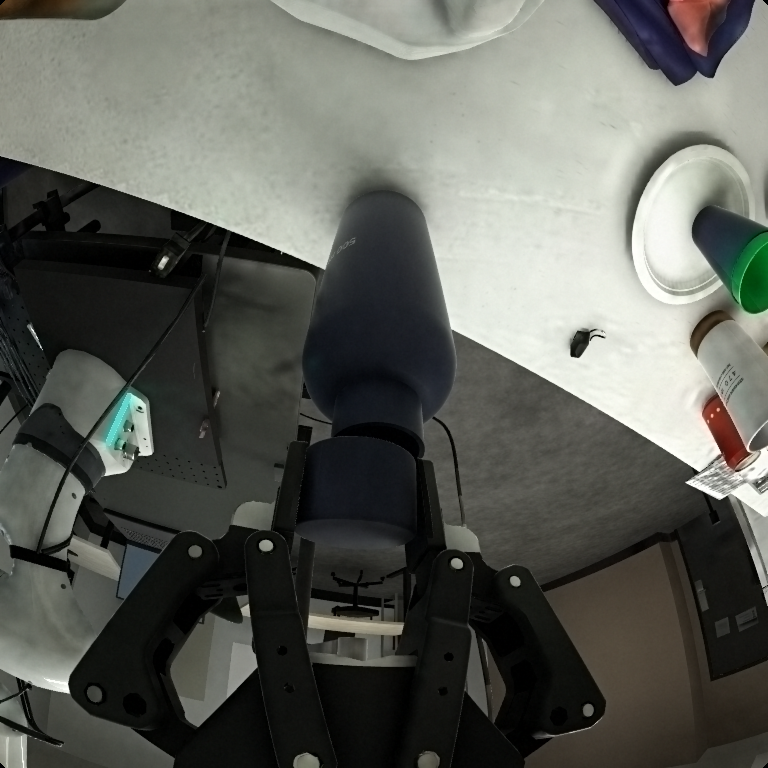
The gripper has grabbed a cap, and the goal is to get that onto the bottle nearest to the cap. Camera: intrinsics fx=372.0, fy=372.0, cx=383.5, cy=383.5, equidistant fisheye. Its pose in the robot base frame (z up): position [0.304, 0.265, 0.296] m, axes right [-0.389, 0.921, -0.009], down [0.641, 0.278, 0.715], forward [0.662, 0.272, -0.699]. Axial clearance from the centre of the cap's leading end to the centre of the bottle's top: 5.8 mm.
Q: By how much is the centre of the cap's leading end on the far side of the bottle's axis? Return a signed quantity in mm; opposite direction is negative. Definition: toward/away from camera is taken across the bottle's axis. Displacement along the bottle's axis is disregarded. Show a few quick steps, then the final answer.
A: Leading end at (358, 463), bottle at (377, 451)
Gap along the axis ≈ 5.8 mm
Pushed straight on, it lands at (359, 450)
Its miss has a component of 0.5 px nearer to the camera
Scale that way ≈ 1.46 px/mm
Offset = 0.5 / 1.46 = 0.3 mm
Answer: -0.3
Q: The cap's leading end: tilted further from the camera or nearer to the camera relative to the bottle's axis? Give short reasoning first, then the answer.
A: If it were straight, the cap would be seen about 58° from end-on
It's seen about 64° from end-on
Its tail end leans 64 - 58 = 6° further from the camera, so its leading end points nearer to the camera
Answer: Nearer
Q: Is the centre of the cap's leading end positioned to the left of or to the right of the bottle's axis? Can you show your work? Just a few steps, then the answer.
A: Leading end at (358, 463), bottle at (377, 451)
Gap along the axis ≈ 5.8 mm
Pushed straight on, it lands at (359, 450)
Its miss has a component of 17.6 px to the left
Scale that way ≈ 2.63 px/mm
Offset = 17.6 / 2.63 = 6.7 mm
Answer: Left
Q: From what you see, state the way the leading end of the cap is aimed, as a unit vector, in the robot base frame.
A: [-0.10, -0.03, -0.99]
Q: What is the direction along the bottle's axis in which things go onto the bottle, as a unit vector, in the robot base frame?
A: [0.00, 0.00, -1.00]
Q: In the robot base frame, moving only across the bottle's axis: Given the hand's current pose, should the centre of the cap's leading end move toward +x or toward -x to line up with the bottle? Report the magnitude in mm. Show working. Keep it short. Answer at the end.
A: Move to the right ≈ 6.7 mm, along [-0.34, 0.94, 0.00]
Move further from the camera ≈ 0.3 mm, along [0.94, 0.34, 0.00]
x: 6.7 × -0.34 + 0.3 × 0.94 = -2.0 mm
Answer: -x, 2.0 mm
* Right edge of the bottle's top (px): (424, 453)
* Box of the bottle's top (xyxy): [328, 422, 424, 475]
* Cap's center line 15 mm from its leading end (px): (356, 501)
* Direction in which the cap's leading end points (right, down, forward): [0.02, -0.79, 0.62]
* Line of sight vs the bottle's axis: 56 degrees
